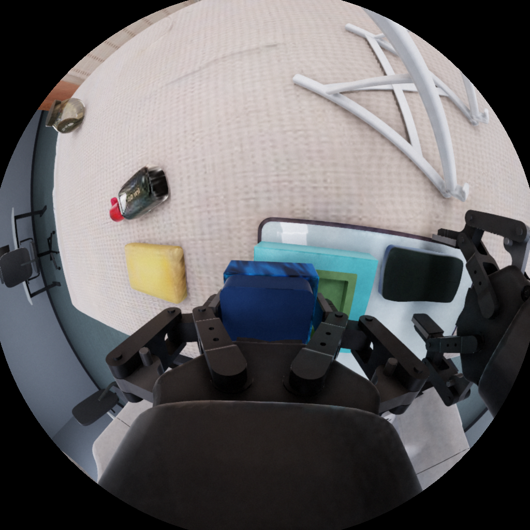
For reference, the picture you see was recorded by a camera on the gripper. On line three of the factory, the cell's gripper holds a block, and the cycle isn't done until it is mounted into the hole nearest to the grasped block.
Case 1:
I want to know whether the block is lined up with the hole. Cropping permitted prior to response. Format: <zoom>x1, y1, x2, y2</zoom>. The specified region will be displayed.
<zoom>150, 180, 380, 410</zoom>
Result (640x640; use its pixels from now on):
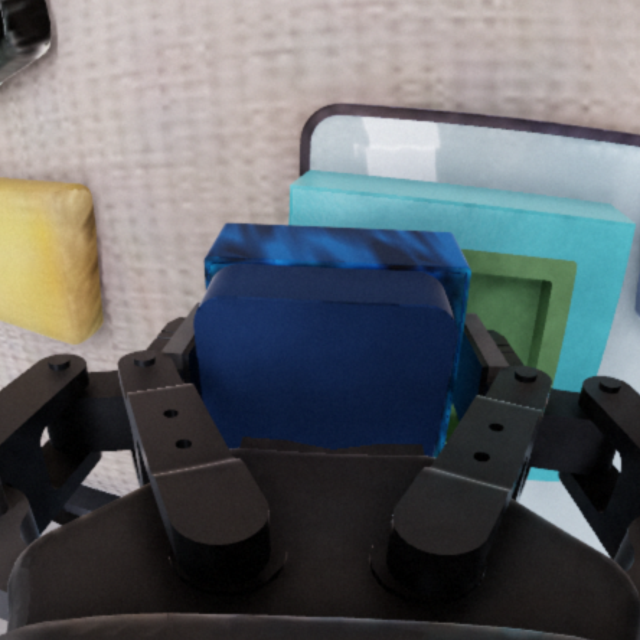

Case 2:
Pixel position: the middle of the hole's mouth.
(438, 363)

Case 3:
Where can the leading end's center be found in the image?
(338, 326)

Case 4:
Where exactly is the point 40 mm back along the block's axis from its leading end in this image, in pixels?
(335, 413)

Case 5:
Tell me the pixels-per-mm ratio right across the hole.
2.9

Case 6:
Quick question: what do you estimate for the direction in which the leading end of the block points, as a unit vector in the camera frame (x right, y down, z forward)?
[0.04, -0.38, 0.93]

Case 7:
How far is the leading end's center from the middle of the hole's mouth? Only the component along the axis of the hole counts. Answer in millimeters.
18 mm

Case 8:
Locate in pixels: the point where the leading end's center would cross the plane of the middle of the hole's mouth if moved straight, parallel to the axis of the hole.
(347, 302)

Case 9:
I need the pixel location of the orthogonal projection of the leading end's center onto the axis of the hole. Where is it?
(438, 391)

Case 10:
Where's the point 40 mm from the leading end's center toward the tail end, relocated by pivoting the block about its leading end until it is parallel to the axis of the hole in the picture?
(307, 400)

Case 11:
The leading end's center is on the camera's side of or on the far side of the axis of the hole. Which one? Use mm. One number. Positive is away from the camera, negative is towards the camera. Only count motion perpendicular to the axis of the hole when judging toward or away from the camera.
-17

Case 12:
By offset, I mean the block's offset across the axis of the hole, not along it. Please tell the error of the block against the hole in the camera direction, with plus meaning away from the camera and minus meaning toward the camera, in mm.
-17 mm

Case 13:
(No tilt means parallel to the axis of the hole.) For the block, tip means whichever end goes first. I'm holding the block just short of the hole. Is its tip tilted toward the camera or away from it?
Toward the camera.

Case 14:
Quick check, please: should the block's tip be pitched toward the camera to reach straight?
No

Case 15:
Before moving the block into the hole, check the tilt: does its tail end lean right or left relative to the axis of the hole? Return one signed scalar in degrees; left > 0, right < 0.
-10
